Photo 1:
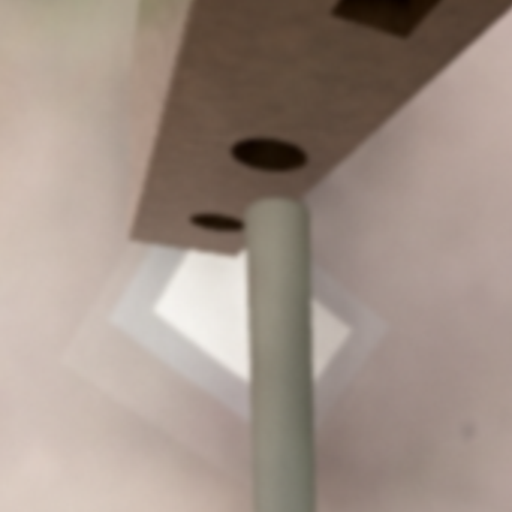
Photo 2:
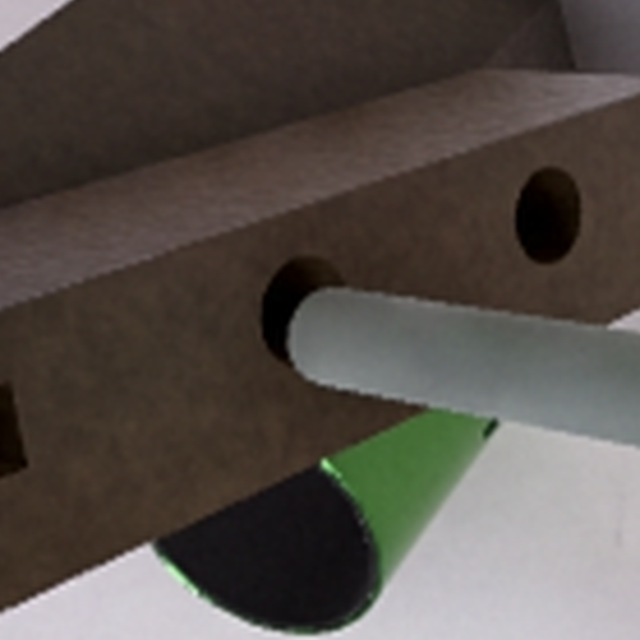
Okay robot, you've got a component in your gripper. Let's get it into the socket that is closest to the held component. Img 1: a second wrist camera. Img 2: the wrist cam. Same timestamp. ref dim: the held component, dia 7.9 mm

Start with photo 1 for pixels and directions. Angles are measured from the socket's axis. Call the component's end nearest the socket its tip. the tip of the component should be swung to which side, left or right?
right

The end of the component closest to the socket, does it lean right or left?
It leans left.

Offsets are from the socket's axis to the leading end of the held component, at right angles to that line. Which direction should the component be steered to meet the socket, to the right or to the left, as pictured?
It should be steered to the left.

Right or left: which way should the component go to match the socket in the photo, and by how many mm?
Left, 1.3 mm

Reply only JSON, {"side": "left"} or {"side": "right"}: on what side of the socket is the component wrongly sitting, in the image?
{"side": "right"}

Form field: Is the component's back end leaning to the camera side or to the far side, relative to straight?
The back end leans 7° to the camera side.

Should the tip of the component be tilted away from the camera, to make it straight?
No

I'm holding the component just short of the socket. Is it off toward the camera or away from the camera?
It's off toward the camera.

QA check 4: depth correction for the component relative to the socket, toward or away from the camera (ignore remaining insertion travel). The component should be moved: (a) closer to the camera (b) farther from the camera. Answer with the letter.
b
